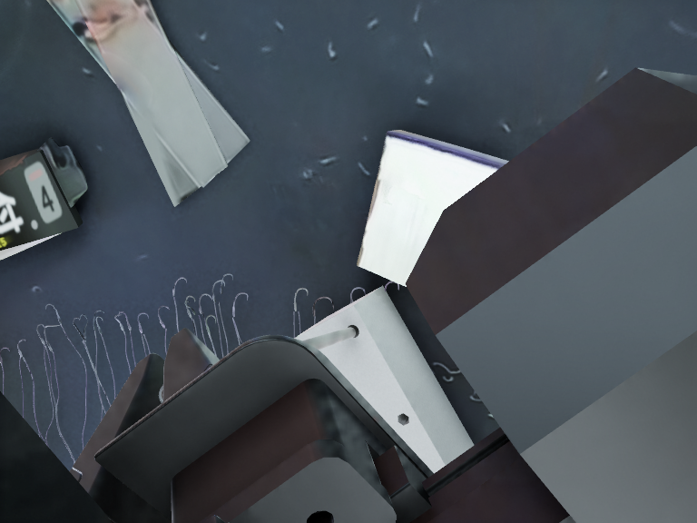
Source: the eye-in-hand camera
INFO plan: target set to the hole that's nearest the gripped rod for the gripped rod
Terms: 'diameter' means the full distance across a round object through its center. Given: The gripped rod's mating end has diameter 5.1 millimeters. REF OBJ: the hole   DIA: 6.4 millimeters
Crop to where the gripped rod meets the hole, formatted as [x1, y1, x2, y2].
[300, 300, 400, 400]
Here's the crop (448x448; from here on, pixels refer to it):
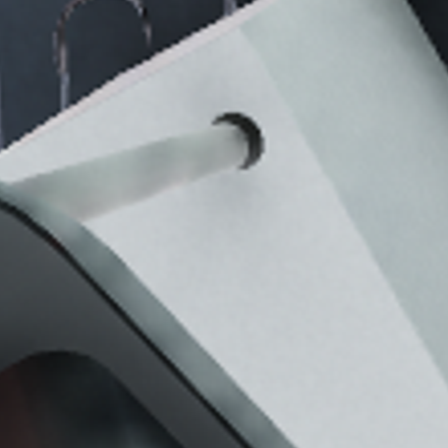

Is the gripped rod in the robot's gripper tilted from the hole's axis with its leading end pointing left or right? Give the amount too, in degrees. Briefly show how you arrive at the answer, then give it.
Leading end at (225, 147)
50 mm back along its center line: (143, 175)
If it were straight, that would be at (31, 290)
The difference has a component of 103.4 px right
At about 10.12 px/mm, that's 103.4 / 10.12 = 10.2 mm
Its tail end leans asin(10.2 / 50) = 12° that way, so its leading end points left
=> left, 12 degrees

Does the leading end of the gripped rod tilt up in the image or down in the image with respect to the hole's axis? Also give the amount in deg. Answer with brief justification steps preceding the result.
Leading end at (225, 147)
50 mm back along its center line: (143, 175)
If it were straight, that would be at (31, 290)
The difference has a component of 120.2 px up in the image
At about 10.35 px/mm, that's 120.2 / 10.35 = 11.6 mm
Its tail end leans asin(11.6 / 50) = 13° that way, so its leading end points down in the image
=> down, 13 degrees
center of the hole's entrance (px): (235, 140)
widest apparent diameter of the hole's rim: 61 px
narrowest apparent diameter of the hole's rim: 54 px
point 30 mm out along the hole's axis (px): (126, 222)
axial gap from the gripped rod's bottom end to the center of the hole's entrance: 2.0 mm
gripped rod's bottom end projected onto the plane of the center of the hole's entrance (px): (232, 141)
